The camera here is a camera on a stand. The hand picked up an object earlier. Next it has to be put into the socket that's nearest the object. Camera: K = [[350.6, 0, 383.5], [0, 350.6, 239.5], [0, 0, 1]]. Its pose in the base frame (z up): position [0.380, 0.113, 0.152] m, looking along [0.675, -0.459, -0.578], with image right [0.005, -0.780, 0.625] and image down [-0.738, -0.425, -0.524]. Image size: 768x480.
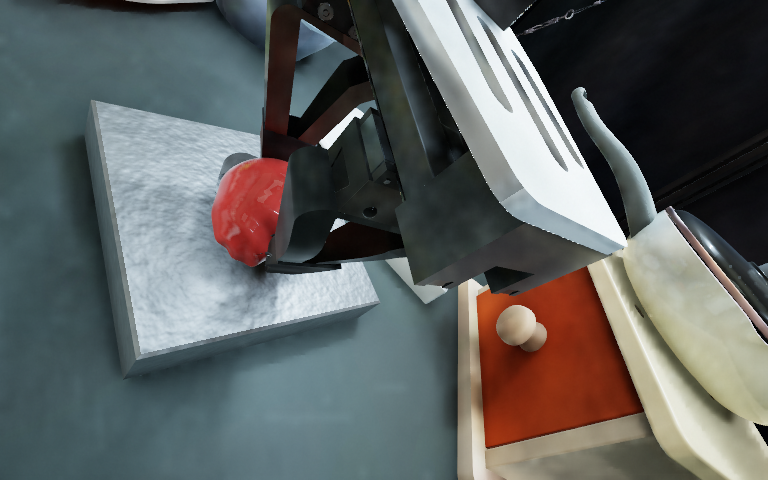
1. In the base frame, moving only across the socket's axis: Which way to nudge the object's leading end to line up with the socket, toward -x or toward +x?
+x

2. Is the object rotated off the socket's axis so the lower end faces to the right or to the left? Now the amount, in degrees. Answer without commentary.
Left, 6.1 degrees

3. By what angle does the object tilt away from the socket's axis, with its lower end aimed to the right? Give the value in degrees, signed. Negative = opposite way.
-6.1

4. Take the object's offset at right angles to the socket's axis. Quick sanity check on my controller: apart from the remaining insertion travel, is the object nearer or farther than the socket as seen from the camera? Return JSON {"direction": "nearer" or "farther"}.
{"direction": "nearer"}

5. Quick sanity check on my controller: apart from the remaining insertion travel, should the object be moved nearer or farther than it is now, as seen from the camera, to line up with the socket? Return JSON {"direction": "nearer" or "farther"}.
{"direction": "farther"}

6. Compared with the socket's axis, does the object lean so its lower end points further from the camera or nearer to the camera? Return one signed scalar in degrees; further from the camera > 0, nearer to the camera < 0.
1.0

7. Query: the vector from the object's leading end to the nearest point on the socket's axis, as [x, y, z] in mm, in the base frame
[24.8, 1.6, 0.0]

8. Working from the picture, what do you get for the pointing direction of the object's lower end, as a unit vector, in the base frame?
[0.04, 0.10, -0.99]
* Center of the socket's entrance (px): [268, 195]
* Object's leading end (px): [267, 221]
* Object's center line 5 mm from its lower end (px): [273, 216]
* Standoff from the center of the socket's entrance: 8 mm
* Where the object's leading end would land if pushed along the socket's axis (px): [259, 231]
